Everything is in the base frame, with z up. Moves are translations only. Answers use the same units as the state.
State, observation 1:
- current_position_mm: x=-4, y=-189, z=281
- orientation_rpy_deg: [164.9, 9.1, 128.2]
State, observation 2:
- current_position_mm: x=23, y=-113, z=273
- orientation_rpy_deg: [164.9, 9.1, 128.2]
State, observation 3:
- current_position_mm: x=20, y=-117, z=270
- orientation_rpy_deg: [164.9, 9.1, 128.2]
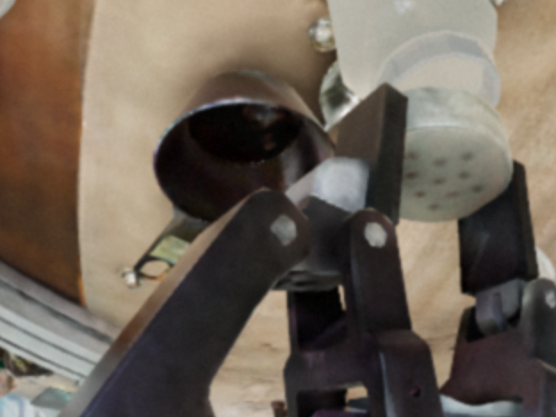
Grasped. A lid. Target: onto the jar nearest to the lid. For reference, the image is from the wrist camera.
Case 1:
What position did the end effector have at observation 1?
x=-4, y=-189, z=281
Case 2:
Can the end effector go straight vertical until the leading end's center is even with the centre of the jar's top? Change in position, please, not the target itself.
x=0, y=0, z=-5
